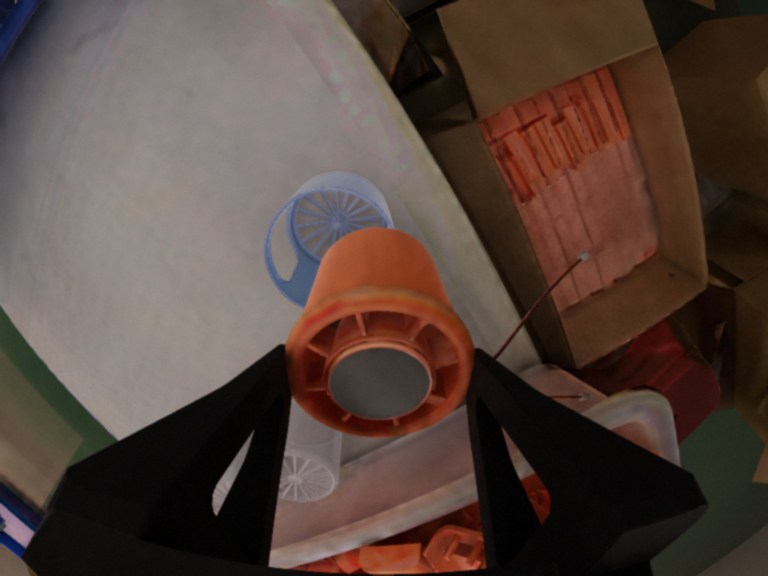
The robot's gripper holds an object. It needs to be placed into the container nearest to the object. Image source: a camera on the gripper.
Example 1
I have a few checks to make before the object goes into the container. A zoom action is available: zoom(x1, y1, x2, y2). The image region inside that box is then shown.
zoom(200, 150, 530, 480)
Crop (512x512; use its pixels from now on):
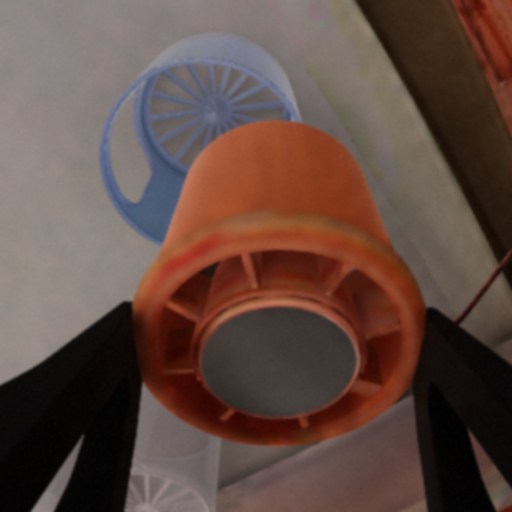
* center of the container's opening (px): (202, 163)
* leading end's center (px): (275, 206)
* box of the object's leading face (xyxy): [182, 119, 368, 281]
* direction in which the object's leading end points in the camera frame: [-0.02, -0.51, 0.86]
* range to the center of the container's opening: 16.0 cm
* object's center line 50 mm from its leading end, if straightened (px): (283, 314)
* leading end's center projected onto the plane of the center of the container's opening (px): (275, 200)
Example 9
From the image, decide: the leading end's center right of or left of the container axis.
right
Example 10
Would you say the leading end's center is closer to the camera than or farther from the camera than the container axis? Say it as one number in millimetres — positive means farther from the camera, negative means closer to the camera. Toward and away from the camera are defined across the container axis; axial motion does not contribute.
9
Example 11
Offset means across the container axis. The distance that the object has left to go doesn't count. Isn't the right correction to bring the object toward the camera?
Yes
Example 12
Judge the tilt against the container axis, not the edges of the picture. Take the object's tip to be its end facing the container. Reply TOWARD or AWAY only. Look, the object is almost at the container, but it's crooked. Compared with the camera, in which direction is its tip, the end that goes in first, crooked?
TOWARD
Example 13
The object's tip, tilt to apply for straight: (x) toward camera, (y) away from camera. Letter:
y
